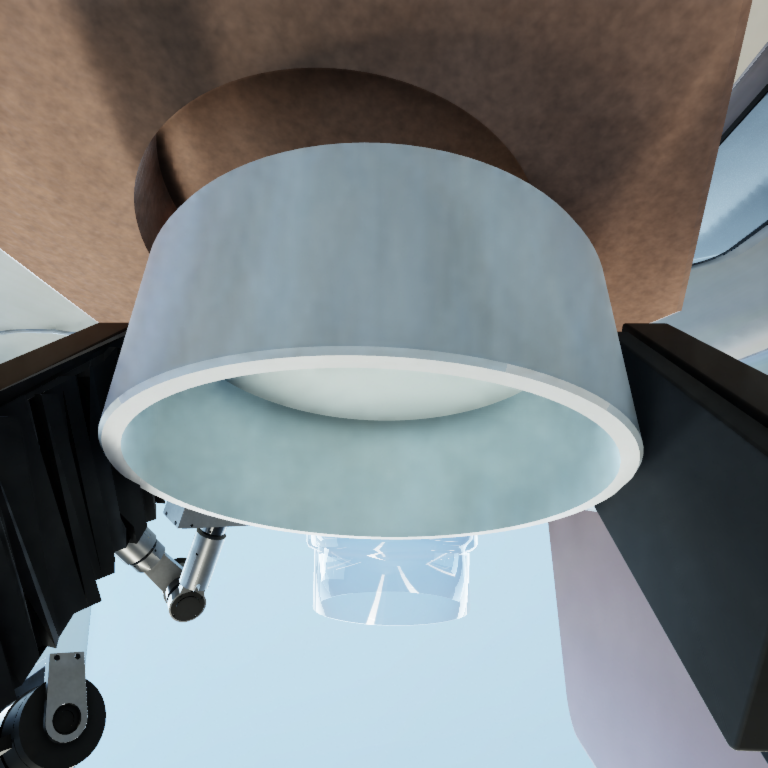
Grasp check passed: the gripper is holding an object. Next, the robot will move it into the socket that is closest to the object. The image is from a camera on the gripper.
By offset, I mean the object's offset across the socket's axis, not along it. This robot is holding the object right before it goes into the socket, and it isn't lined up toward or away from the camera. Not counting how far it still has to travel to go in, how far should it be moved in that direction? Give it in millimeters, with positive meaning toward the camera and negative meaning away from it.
-7.0 mm
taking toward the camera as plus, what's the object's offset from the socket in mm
+7.0 mm
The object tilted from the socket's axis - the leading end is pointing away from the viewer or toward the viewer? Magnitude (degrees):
0.5 deg toward
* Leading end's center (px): (376, 319)
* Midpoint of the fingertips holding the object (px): (376, 411)
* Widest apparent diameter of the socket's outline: 407 px
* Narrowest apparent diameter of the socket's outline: 284 px
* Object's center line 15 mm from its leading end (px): (372, 403)
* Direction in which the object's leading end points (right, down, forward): [0.03, -0.88, 0.47]
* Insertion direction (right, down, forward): [0.03, -0.88, 0.48]
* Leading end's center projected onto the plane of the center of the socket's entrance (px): (380, 233)
